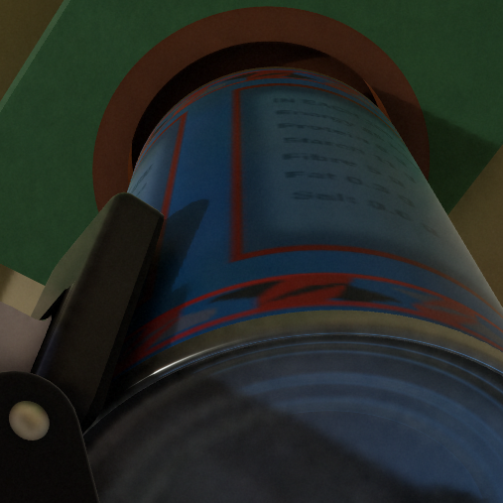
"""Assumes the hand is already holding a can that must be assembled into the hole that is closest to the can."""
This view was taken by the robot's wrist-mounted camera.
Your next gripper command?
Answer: Tilt the can's back end 3.6° right, pivoting on its leading end. Shift the can 3 mm closer to the camera. Then guide it straight in.

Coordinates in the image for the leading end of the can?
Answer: (274, 202)

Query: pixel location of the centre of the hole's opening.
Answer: (266, 174)

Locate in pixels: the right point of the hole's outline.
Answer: (396, 139)

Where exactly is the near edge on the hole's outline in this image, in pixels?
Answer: (231, 46)

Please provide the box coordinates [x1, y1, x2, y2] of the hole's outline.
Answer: [127, 41, 397, 295]

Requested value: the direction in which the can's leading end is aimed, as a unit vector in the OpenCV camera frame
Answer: [-0.08, -0.32, 0.94]

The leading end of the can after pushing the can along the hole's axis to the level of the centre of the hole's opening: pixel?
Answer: (269, 184)

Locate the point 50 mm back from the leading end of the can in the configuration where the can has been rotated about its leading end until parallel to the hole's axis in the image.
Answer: (302, 303)

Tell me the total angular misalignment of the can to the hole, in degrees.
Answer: 3.6°
